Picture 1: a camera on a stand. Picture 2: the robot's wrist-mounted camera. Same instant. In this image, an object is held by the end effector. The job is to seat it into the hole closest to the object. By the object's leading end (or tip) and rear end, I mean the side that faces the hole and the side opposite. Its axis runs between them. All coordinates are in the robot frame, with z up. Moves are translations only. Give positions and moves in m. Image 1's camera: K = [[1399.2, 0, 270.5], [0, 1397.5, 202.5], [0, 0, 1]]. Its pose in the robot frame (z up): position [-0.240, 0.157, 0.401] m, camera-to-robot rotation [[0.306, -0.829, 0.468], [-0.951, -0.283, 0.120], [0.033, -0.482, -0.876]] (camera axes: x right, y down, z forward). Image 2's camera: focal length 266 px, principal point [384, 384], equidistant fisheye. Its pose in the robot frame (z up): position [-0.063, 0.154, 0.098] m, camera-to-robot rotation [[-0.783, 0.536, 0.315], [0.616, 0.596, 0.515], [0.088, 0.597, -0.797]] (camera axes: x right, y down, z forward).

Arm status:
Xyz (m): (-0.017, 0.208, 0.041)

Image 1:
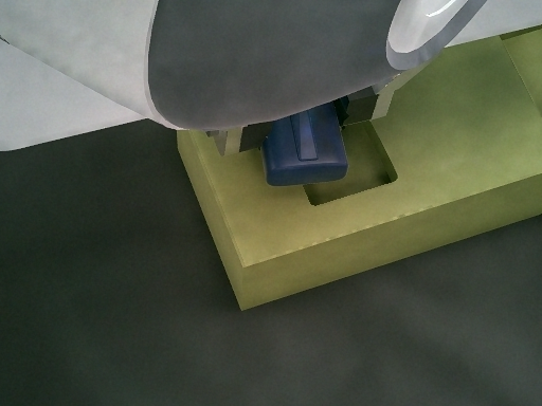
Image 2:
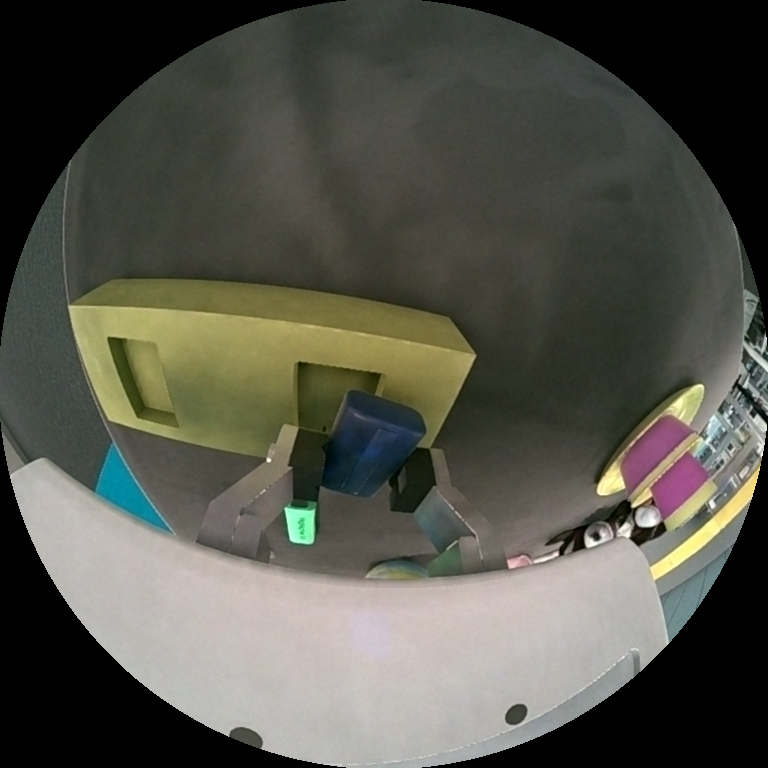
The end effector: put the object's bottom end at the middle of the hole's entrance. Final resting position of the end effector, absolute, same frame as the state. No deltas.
(-0.012, 0.198, 0.035)
